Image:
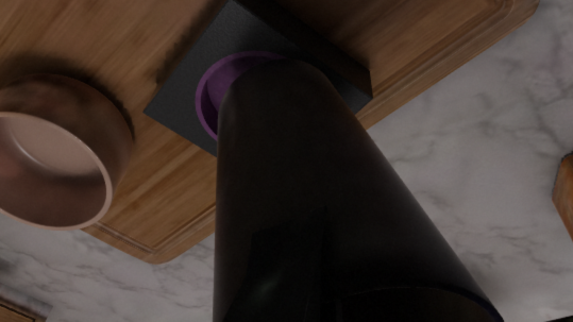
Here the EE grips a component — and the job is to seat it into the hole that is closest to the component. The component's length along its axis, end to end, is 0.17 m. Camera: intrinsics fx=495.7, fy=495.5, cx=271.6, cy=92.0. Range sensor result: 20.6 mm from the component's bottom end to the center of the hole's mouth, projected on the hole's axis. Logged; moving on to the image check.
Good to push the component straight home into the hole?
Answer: No. Swing the component's rear end 12° left and 9° away from the camera, pivoting on its leading end. Shift the component 13.2 mm left and 12.9 mm away from the camera. Then guide it straight in.
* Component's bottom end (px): [277, 113]
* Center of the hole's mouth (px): [256, 106]
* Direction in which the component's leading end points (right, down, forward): [-0.14, -0.44, 0.88]
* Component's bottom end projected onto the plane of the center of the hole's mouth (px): [280, 94]
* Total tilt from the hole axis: 15°
